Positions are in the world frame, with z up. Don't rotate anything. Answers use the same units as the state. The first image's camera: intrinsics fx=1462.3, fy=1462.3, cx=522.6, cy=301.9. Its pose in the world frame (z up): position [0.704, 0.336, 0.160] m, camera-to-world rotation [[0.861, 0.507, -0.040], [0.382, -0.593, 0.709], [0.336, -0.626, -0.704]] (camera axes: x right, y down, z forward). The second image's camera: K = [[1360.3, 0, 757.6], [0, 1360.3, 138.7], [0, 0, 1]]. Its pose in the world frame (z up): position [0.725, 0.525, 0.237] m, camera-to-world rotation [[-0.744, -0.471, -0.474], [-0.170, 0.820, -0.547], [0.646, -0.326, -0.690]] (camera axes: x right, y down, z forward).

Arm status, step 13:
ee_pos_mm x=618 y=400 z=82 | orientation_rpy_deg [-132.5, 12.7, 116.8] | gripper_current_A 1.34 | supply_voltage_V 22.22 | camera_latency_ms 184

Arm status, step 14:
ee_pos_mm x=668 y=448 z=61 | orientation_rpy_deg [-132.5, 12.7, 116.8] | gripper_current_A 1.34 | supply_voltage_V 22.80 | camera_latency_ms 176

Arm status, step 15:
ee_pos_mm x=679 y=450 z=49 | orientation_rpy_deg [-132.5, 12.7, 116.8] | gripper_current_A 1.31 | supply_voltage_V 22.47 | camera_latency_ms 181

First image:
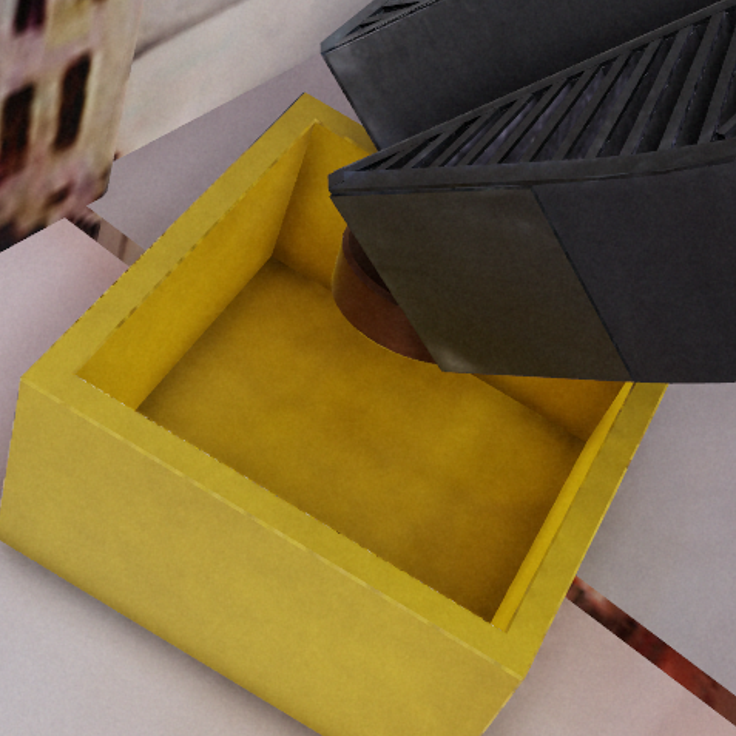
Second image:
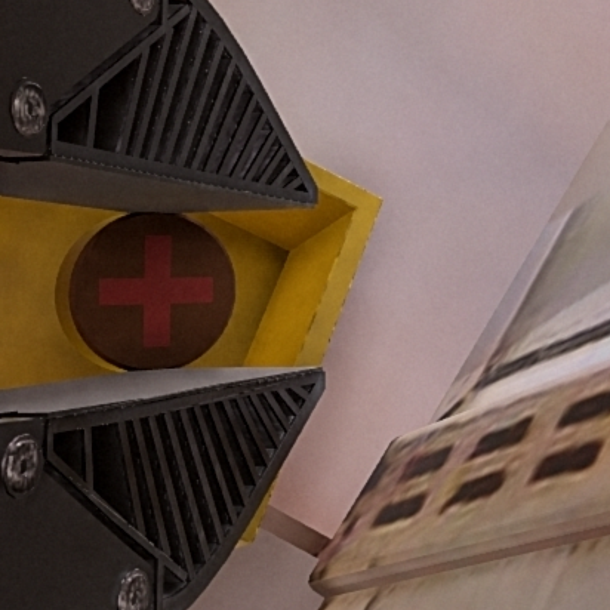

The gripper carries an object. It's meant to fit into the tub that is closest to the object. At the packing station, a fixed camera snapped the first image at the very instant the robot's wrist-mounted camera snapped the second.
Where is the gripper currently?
x=679 y=450 z=49
